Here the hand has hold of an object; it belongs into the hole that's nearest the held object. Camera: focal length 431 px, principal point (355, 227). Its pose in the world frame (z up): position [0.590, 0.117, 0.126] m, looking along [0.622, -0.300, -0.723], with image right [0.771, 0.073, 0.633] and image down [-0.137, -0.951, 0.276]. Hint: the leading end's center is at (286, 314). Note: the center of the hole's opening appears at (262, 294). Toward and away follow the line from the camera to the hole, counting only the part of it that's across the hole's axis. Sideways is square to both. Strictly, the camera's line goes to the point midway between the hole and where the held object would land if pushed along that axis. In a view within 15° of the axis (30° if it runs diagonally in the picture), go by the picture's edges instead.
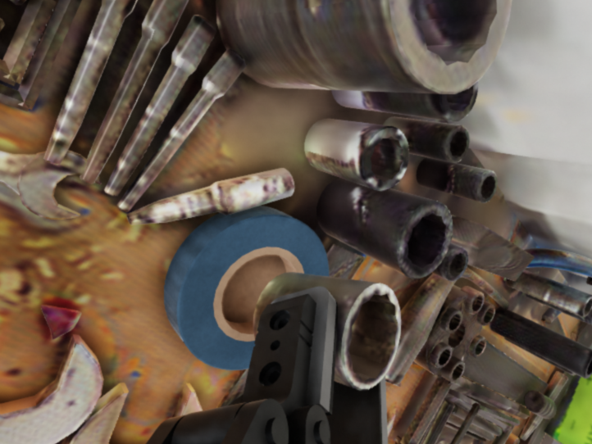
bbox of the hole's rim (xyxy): [221, 254, 298, 334]
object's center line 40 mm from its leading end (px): (374, 336)
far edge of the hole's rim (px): (287, 314)
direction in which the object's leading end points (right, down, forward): [-0.81, -0.06, 0.59]
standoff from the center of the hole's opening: 19 mm
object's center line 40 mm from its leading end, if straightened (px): (352, 368)
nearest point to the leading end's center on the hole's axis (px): (287, 314)
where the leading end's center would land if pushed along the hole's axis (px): (261, 294)
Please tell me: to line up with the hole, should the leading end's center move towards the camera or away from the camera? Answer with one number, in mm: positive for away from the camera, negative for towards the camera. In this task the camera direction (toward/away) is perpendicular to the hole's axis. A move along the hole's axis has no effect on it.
1
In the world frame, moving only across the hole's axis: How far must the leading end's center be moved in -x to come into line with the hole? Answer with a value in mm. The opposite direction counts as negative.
0
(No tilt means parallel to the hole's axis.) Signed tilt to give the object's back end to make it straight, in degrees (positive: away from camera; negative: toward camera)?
-2°
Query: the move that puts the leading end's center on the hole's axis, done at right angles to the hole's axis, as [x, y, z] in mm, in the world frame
[0.5, -0.3, 0.0]
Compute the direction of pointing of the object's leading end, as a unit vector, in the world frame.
[-0.25, -0.18, -0.95]
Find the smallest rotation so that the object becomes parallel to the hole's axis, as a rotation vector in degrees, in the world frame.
[11, -15, 0]
